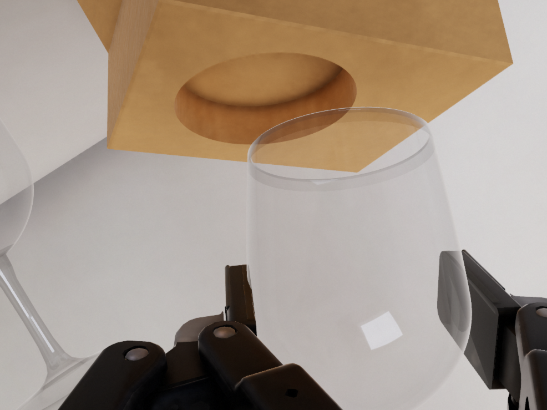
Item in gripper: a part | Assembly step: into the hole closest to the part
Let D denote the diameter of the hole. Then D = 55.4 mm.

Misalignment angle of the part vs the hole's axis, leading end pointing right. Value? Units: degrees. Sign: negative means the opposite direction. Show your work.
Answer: Leading end at (337, 148)
50 mm back along its center line: (356, 322)
If it were straight, that would be at (358, 322)
The difference has a component of 1.9 px left
At about 3.89 px/mm, that's 1.9 / 3.89 = 0.5 mm
Its tail end leans asin(0.5 / 50) = 1° that way, so its leading end points right
So: 1
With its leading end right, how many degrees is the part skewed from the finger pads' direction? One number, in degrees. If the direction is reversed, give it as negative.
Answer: 0
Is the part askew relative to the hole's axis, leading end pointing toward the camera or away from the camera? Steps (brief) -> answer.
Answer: If it were straight, the part would be seen about 66° from end-on
It's seen about 68° from end-on
Its tail end leans 68 - 66 = 2° away from the camera, so its leading end points toward the camera
So: toward
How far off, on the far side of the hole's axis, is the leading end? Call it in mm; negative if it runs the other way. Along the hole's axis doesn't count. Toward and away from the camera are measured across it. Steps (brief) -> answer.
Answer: Leading end at (337, 148), hole at (264, 105)
Gap along the axis ≈ 17.6 mm
Pushed straight in, it lands at (330, 94)
Its miss has a component of 2.3 px toward the camera
Scale that way ≈ 1.63 px/mm
Offset = 2.3 / 1.63 = 1.4 mm
So: -1.4
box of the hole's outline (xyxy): [174, 52, 356, 144]
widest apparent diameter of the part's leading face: 186 px
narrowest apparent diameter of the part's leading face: 70 px
